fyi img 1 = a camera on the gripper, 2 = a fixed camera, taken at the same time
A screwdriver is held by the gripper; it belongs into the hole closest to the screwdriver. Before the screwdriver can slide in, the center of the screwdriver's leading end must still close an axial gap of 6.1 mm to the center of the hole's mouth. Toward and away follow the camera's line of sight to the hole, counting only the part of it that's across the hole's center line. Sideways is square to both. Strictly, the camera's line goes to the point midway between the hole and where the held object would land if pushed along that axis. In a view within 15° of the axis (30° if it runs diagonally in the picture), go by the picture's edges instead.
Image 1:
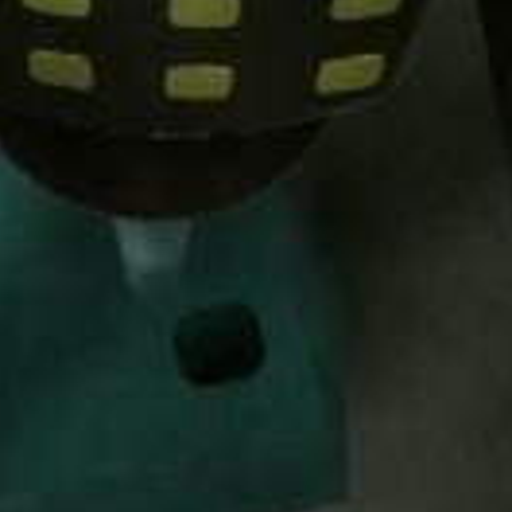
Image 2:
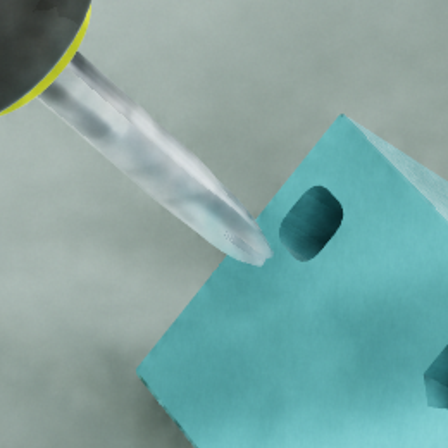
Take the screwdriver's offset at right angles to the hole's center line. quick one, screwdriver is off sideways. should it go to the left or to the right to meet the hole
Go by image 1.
to the right
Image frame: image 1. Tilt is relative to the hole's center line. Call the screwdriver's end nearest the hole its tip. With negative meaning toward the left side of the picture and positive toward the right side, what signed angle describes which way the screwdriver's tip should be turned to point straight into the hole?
+8.0°
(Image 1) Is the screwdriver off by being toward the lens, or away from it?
Away from the lens, 5.2 mm.
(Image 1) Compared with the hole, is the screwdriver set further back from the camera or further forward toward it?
Further back
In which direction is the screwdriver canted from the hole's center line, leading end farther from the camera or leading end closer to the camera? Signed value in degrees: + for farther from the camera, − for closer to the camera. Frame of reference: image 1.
8.7
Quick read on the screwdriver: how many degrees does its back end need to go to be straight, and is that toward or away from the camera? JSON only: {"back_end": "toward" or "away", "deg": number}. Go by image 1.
{"back_end": "away", "deg": 8.7}
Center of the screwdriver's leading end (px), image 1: [151, 281]
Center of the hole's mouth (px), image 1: [218, 343]
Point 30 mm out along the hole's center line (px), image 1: [159, 181]
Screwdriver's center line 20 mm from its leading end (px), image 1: [152, 189]
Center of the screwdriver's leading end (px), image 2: [264, 255]
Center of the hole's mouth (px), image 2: [311, 223]
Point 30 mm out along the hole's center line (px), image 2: [120, 108]
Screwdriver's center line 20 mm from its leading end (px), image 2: [140, 146]
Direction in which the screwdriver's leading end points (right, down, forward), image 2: [0.58, 0.54, 0.61]
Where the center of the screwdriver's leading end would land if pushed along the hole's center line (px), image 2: [301, 277]
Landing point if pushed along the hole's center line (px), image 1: [163, 310]
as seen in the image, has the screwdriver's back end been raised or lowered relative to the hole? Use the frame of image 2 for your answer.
it's been raised.
